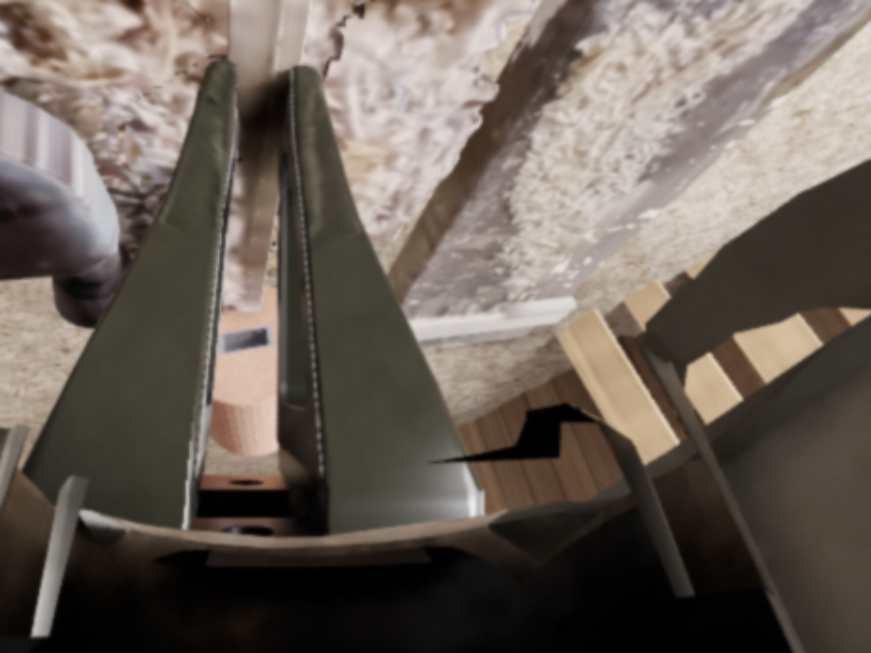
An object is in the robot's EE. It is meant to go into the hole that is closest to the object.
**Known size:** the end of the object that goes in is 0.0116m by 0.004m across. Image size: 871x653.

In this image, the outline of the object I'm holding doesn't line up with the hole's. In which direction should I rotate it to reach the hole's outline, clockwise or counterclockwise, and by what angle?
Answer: Counterclockwise, 12°.
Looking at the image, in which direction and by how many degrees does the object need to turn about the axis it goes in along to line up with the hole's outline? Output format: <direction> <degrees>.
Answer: counterclockwise 12
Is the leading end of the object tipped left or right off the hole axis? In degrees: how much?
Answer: 6 deg left
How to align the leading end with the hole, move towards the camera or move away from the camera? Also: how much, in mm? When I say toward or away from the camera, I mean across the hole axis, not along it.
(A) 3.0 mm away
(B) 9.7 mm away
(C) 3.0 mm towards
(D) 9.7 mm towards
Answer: D
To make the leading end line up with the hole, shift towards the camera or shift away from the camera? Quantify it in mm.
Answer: 9.7 mm towards
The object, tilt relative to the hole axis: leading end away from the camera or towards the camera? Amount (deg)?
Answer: 3 deg towards
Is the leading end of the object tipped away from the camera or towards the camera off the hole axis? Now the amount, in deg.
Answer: 3 deg towards
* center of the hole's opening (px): [245, 340]
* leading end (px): [242, 305]
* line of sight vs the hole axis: 24 deg
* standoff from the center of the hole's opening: 2.3 mm
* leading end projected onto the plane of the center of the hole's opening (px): [242, 309]
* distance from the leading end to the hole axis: 9.7 mm
